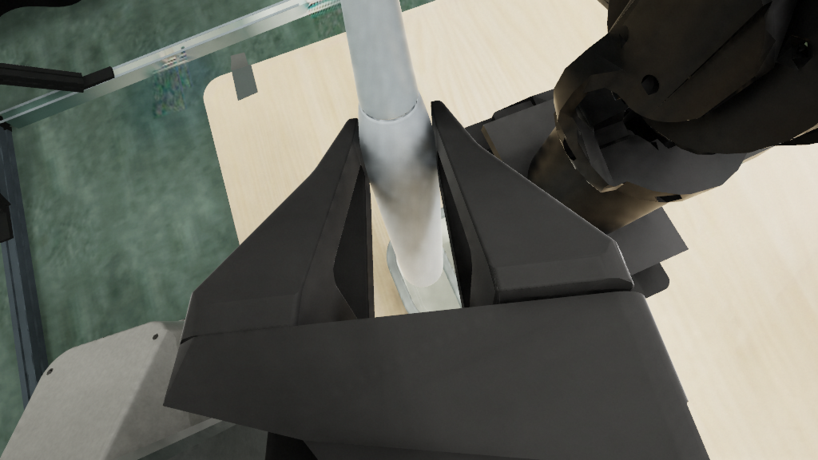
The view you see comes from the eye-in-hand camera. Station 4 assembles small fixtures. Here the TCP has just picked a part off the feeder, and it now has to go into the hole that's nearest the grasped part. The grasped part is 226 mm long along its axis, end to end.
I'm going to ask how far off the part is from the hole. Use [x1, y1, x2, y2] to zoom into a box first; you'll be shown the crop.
[340, 190, 500, 350]
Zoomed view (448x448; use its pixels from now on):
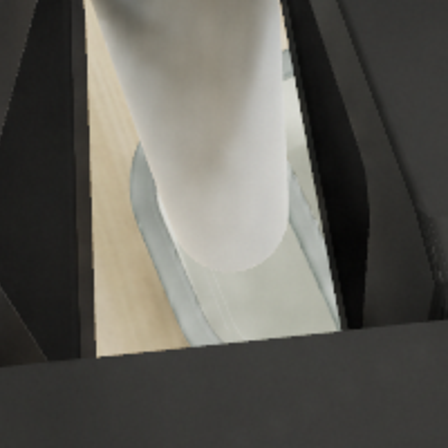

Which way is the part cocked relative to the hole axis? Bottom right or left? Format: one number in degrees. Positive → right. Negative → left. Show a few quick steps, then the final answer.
Bottom at (230, 217)
50 mm back along its center line: (212, 130)
If it were straight, that would be at (220, 177)
The difference has a component of 7.1 px left
At about 5.93 px/mm, that's 7.1 / 5.93 = 1.2 mm
Its top leans asin(1.2 / 50) = 1° that way, so its bottom points right
Answer: 1

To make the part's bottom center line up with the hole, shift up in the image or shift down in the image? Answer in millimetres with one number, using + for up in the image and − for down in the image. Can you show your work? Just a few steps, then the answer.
Bottom at (230, 217), hole at (235, 239)
Gap along the axis ≈ 35.6 mm
Pushed straight in, it lands at (235, 237)
Its miss has a component of 2.1 px up in the image
Scale that way ≈ 4.12 px/mm
Offset = 2.1 / 4.12 = 0.5 mm
Answer: -0.5

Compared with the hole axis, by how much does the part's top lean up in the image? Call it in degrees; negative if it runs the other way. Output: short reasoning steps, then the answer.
Bottom at (230, 217)
50 mm back along its center line: (212, 130)
If it were straight, that would be at (220, 177)
The difference has a component of 47.6 px up in the image
At about 5.83 px/mm, that's 47.6 / 5.83 = 8.2 mm
Its top leans asin(8.2 / 50) = 9° that way, so its bottom points down in the image
Answer: 9

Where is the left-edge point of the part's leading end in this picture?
(173, 218)

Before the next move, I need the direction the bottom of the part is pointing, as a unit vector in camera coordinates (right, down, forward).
[0.09, 0.38, 0.92]

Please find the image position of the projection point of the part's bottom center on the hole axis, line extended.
(230, 220)
